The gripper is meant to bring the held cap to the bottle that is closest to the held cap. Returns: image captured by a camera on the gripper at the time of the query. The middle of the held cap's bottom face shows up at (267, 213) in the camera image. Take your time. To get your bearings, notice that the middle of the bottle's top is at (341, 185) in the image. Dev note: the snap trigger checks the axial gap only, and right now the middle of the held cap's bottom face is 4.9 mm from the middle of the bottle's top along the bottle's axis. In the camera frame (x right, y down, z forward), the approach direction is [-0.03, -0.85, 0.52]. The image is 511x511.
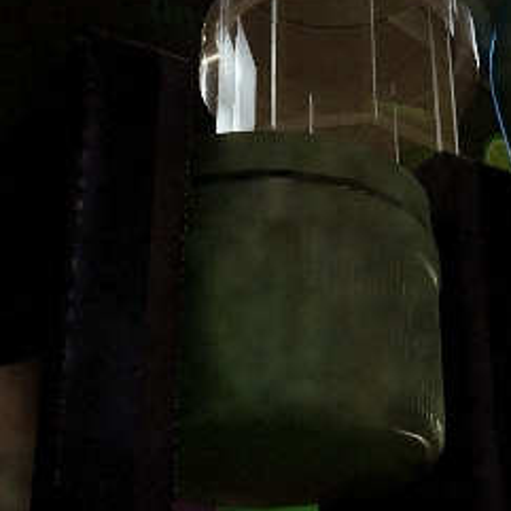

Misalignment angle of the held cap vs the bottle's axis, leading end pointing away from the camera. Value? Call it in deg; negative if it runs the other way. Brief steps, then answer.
Leading end at (267, 213)
20 mm back along its center line: (267, 465)
If it were straight, that would be at (265, 459)
The difference has a component of 7.2 px away from the camera
At about 5.19 px/mm, that's 7.2 / 5.19 = 1.4 mm
Its tail end leans asin(1.4 / 20) = 4° that way, so its leading end points towards the camera
=> -4
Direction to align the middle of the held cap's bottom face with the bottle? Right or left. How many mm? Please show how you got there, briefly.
Leading end at (267, 213), bottle at (341, 185)
Gap along the axis ≈ 4.9 mm
Pushed straight on, it lands at (268, 161)
Its miss has a component of 73.0 px left
Scale that way ≈ 12.41 px/mm
Offset = 73.0 / 12.41 = 5.9 mm
=> Right, 5.9 mm
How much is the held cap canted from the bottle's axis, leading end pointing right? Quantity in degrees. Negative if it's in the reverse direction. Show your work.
Leading end at (267, 213)
20 mm back along its center line: (267, 465)
If it were straight, that would be at (265, 459)
The difference has a component of 1.4 px right
At about 14.41 px/mm, that's 1.4 / 14.41 = 0.1 mm
Its tail end leans asin(0.1 / 20) = 0° that way
=> 0
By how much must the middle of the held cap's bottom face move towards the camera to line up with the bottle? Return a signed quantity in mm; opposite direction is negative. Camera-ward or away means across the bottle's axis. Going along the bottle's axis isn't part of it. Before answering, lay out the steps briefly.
Leading end at (267, 213), bottle at (341, 185)
Gap along the axis ≈ 4.9 mm
Pushed straight on, it lands at (268, 161)
Its miss has a component of 24.3 px towards the camera
Scale that way ≈ 6.9 px/mm
Offset = 24.3 / 6.9 = 3.5 mm
=> -3.5
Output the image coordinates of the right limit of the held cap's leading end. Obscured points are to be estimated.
(429, 211)
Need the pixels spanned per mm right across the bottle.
12.2
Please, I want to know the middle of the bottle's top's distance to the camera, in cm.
10.3 cm
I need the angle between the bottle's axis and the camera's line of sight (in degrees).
57°
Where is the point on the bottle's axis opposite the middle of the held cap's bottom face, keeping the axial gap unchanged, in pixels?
(342, 236)
